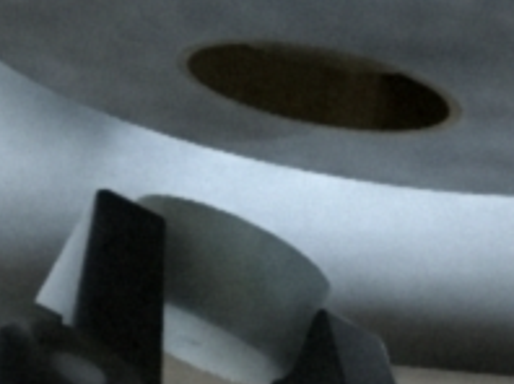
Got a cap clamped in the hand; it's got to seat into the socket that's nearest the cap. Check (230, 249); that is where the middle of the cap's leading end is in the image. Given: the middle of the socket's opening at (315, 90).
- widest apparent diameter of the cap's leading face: 218 px
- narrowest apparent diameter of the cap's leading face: 63 px
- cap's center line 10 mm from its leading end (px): (190, 339)
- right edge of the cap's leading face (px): (331, 293)
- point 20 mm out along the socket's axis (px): (275, 304)
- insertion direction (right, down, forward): [0.22, -0.92, 0.32]
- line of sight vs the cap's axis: 73°
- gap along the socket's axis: 13.8 mm
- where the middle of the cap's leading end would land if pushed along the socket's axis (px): (256, 119)
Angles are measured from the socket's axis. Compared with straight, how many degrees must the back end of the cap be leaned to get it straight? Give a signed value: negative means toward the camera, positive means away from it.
+9°
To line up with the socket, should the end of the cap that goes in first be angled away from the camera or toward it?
toward
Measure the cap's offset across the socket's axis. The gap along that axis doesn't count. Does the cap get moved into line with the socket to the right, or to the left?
right
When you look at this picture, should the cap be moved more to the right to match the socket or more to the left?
right
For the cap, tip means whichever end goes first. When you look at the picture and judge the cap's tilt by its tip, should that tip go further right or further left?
The tip should go further left.
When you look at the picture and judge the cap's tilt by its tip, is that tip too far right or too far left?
The tip is too far right.
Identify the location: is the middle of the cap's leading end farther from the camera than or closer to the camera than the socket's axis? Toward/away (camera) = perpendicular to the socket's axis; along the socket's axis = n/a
farther
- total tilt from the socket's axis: 15°
